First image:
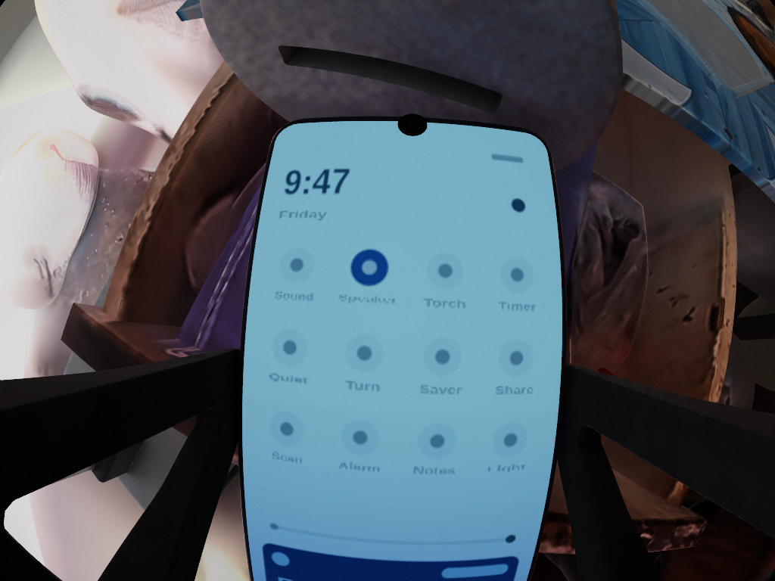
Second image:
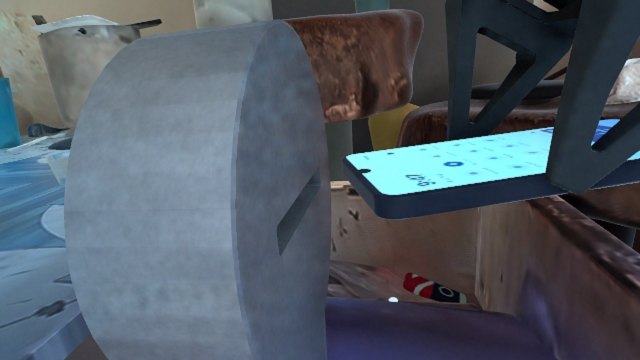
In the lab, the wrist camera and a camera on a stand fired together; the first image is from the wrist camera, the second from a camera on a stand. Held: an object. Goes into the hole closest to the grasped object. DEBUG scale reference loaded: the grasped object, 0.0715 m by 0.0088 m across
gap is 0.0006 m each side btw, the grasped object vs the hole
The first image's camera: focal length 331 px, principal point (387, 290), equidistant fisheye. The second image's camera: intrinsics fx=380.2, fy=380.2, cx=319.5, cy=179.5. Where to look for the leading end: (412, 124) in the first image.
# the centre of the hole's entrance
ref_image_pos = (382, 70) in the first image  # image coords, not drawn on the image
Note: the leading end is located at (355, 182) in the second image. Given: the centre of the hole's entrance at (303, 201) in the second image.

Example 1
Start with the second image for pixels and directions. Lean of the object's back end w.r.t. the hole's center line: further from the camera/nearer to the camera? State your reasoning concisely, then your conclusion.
If it were straight, the object would be seen about 84° from end-on
It's seen about 101° from end-on
Its back end leans 101 - 84 = 17° further from the camera, so its leading end points nearer to the camera
Answer: Further
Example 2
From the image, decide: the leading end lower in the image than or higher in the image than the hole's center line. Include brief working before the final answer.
Leading end at (355, 182), hole at (303, 201)
Gap along the axis ≈ 18.9 mm
Pushed straight in, it lands at (311, 183)
Its miss has a component of 17.5 px toward the top of the picture
Scale that way ≈ 2.44 px/mm
Offset = 17.5 / 2.44 = 7.2 mm
Answer: Higher
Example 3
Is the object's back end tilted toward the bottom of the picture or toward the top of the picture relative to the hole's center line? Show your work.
Leading end at (355, 182)
50 mm back along its center line: (467, 166)
If it were straight, that would be at (481, 178)
The difference has a component of 13.9 px toward the top of the picture
At about 2.41 px/mm, that's 13.9 / 2.41 = 5.8 mm
Its back end leans asin(5.8 / 50) = 7° that way, so its leading end points toward the bottom of the picture
Answer: Up
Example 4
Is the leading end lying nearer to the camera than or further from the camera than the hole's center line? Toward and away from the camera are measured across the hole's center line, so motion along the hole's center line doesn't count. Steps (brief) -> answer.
The second image: leading end at (355, 182), hole at (303, 201)
The first image: leading end at (412, 124), hole at (382, 70)
Let g be the gap along the axis, d the offset away from the second image's camera, and s the offset downward in the second image
s ≈ -7.2 mm
In the second image it looks 21.7 mm out along the axis: 0.97 g + 0.24 d + 0.01 s = 21.7
In the first image it looks 13.6 mm across the axis (right is positive): 1.0 d + 0.09 s = 13.6
Solving: g = 18.9 mm, d = 14.2 mm
Answer: Further
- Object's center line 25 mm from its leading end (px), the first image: (409, 210)
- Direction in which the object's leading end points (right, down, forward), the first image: [0.05, -0.99, 0.16]
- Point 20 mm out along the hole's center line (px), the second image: (354, 200)
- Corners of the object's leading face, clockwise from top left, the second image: (339, 156), (375, 195), (377, 220), (341, 173)
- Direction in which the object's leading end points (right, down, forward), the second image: [-0.98, 0.14, -0.11]
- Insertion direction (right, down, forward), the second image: [-0.98, 0.03, 0.19]
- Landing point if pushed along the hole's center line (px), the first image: (433, 77)
